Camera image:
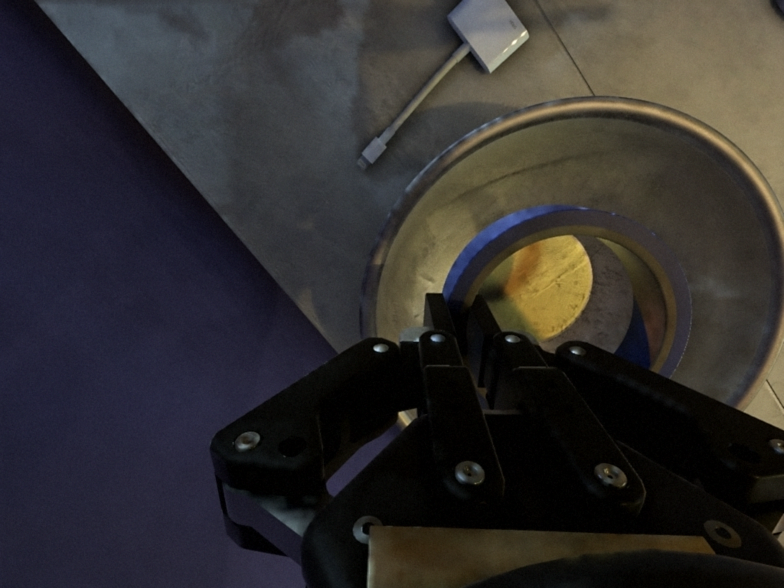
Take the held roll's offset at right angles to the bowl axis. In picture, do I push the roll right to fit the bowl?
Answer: Yes
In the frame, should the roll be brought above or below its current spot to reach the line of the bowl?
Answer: Below
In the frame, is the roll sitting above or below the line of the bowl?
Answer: Above
